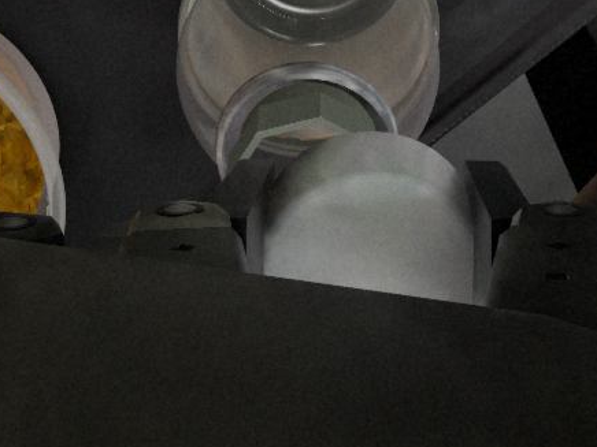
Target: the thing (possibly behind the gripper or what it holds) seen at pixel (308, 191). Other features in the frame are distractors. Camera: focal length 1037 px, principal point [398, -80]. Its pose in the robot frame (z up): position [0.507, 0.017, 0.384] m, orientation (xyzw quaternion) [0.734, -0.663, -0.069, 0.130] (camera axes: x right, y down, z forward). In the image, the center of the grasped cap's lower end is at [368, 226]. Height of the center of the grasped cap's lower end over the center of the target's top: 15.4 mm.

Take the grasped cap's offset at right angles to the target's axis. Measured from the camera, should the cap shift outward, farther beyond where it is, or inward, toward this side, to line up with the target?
Outward
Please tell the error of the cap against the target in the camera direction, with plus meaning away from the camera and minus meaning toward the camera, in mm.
-2.2 mm
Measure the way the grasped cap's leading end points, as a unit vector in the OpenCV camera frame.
[-0.05, -0.28, 0.96]
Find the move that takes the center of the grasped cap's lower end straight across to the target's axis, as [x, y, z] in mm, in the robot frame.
[-3.4, 9.7, 0.0]
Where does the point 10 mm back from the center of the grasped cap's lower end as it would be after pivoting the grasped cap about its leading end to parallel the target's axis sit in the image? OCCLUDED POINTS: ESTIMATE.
[371, 263]
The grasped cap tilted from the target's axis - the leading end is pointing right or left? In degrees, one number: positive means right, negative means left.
+1.3
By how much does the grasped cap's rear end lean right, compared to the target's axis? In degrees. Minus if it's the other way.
-1.3
